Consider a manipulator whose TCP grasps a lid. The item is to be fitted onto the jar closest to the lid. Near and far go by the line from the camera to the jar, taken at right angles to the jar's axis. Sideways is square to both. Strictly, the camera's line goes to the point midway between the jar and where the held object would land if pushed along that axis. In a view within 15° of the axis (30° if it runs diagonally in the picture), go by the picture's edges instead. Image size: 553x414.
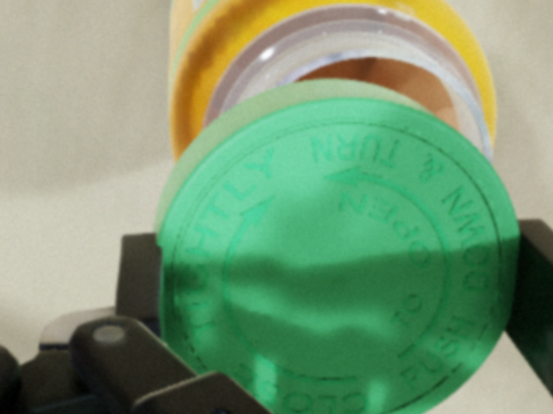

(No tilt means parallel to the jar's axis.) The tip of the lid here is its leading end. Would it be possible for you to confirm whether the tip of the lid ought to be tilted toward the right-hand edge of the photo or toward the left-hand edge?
It ought to be tilted toward the right-hand edge.
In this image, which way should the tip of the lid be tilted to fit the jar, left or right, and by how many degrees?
Right, 4 degrees
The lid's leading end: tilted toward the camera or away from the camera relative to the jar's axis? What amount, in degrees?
Away, 6°
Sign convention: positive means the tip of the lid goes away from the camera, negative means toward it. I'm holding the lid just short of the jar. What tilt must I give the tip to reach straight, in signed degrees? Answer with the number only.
-6
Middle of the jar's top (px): (359, 180)
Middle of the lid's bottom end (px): (320, 246)
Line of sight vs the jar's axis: 26°
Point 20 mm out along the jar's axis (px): (378, 217)
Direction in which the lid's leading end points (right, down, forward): [-0.02, -0.32, 0.95]
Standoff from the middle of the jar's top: 25 mm
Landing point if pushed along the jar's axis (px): (304, 197)
